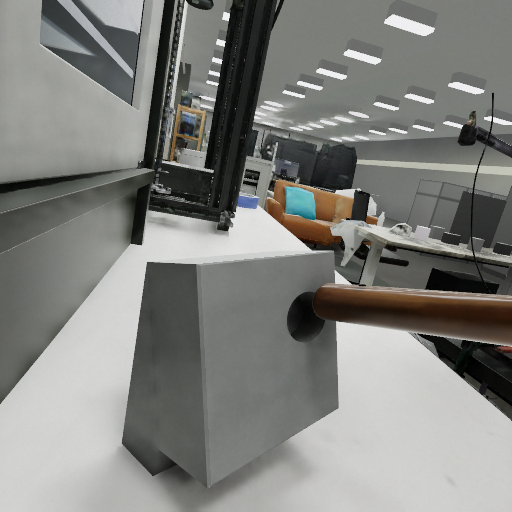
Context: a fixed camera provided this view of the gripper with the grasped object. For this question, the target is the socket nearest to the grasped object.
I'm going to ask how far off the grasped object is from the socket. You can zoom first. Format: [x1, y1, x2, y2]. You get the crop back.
[260, 200, 500, 440]
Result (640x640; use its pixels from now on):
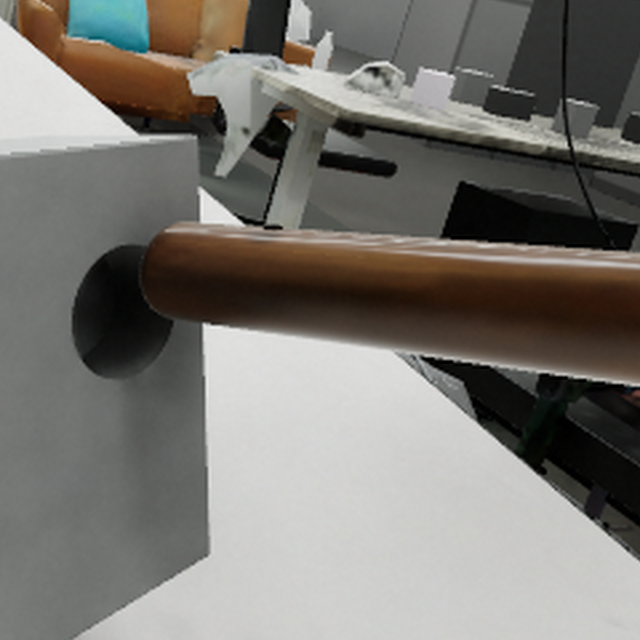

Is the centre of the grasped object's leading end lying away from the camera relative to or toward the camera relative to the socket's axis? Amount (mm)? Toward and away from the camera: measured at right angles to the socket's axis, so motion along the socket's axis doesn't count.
away, 4 mm

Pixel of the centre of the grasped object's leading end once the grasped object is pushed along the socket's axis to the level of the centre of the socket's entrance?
[151, 266]

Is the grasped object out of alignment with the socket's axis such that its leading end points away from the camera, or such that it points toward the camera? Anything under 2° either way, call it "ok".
toward

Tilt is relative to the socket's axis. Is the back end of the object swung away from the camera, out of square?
Yes

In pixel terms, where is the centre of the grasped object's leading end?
[166, 268]

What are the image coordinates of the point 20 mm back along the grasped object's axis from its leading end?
[310, 284]

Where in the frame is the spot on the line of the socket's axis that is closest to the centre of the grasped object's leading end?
[141, 314]

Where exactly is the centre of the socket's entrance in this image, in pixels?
[127, 311]

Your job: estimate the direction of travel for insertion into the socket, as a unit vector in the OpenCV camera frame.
[-0.69, -0.01, 0.73]
